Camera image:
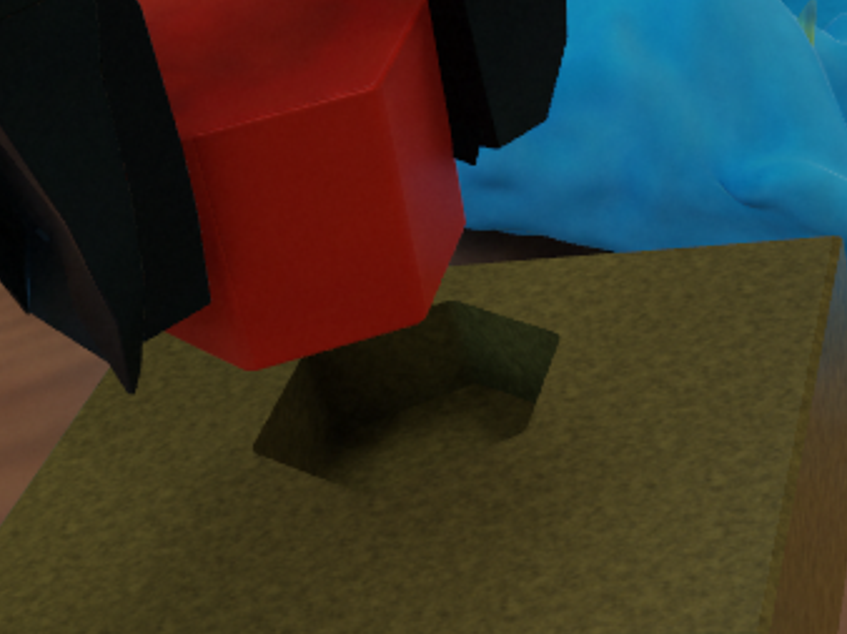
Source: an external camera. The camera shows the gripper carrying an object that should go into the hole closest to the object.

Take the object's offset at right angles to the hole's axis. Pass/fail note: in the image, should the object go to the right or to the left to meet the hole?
To the right

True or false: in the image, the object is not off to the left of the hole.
False

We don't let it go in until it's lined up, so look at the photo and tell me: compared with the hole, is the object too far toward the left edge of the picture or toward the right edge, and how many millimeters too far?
Toward the left edge, 6 mm

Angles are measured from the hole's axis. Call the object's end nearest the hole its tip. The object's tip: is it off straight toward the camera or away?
Away, by 6.1°.

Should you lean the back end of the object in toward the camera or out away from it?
away

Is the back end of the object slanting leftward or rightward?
It slants rightward.

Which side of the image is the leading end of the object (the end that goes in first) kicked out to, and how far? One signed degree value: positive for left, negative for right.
5.2°

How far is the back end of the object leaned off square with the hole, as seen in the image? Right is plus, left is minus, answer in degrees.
5.2°

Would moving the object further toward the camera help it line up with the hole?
No

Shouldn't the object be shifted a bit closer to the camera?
No
